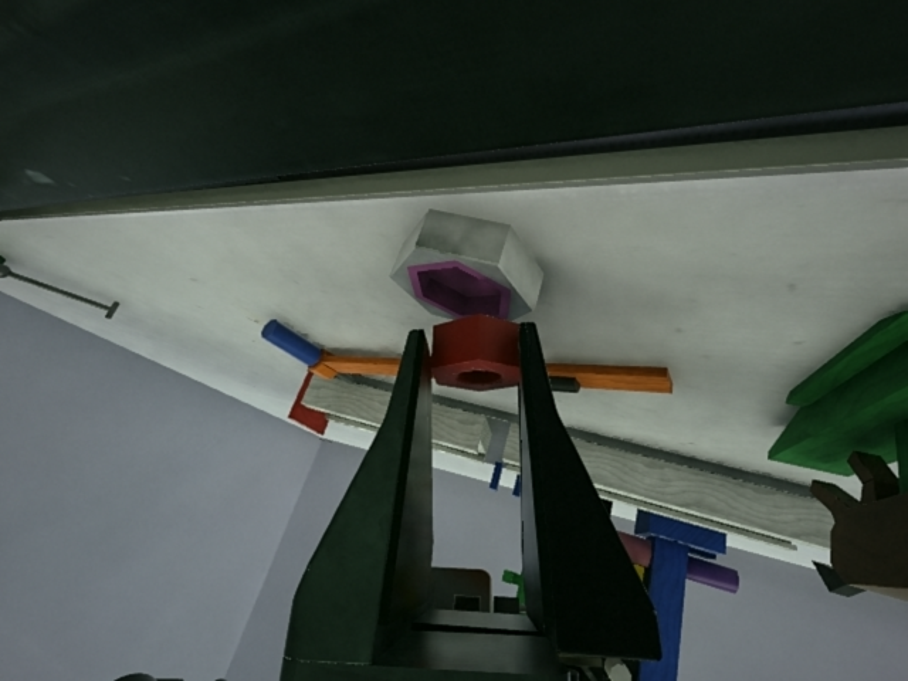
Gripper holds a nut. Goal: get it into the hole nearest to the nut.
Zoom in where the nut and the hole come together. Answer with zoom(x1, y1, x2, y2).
zoom(290, 180, 610, 500)
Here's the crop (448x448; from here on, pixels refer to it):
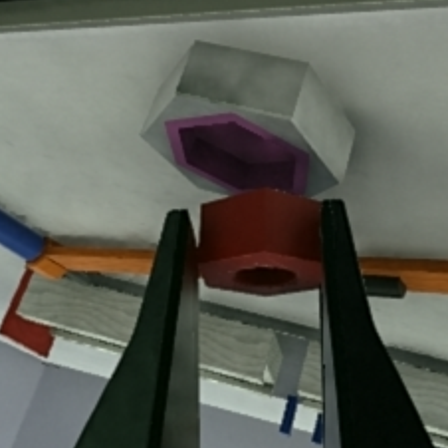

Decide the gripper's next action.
Swing the nut's rear end 15 deg to the left, pivoting on its leading end. Shift the nut 10 mm to the left and 6 mm away from the viewer. Then push it straight in.
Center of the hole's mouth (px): (237, 159)
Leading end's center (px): (265, 217)
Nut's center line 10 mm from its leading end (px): (265, 260)
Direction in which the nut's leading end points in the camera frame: [0.03, -0.93, 0.38]
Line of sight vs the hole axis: 62 deg
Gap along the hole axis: 15 mm
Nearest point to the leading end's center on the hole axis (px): (219, 213)
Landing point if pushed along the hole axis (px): (282, 161)
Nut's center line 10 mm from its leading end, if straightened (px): (253, 258)
